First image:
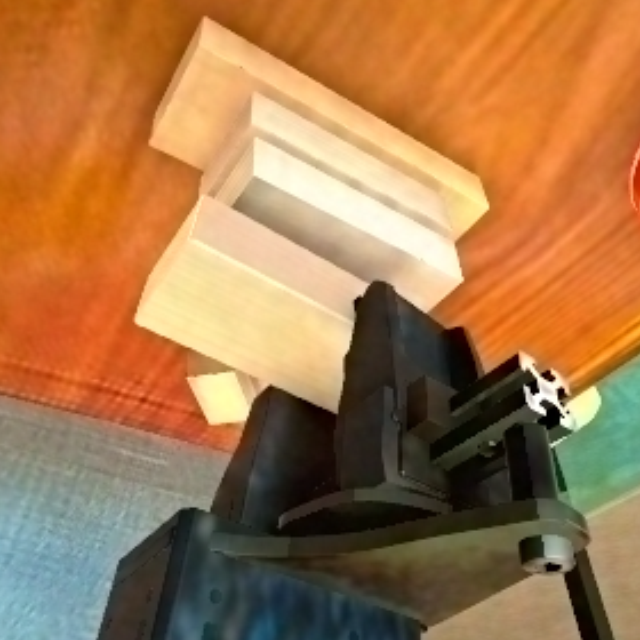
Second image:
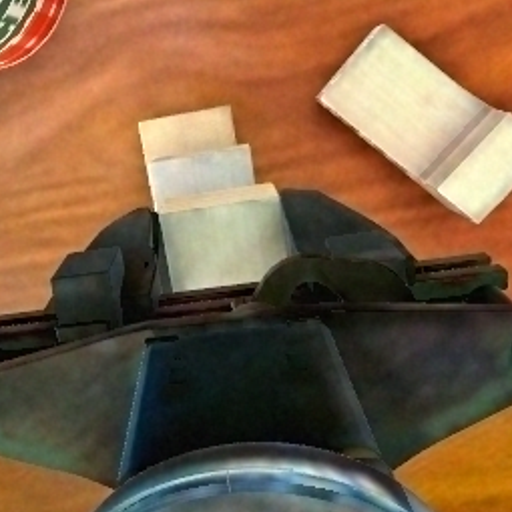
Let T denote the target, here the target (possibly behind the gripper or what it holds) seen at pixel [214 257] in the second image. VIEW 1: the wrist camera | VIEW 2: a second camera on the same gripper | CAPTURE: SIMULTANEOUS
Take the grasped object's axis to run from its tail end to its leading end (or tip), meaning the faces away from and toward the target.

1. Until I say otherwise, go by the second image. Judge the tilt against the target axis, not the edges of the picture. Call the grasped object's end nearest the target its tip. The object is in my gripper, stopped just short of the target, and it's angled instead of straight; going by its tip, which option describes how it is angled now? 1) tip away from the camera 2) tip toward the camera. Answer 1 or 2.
2
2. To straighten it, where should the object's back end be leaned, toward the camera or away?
It should be leaned toward the camera.
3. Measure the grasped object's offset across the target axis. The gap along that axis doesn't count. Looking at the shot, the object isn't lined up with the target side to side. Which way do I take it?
Left
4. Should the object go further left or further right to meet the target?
left
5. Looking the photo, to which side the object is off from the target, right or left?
Right
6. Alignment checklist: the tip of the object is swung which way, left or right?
left
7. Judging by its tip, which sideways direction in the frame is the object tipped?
Left
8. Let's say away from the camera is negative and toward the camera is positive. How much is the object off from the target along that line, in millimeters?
-7.5 mm
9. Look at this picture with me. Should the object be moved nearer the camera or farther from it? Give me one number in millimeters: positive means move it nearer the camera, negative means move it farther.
+7.5 mm
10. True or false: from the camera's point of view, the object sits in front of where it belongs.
False
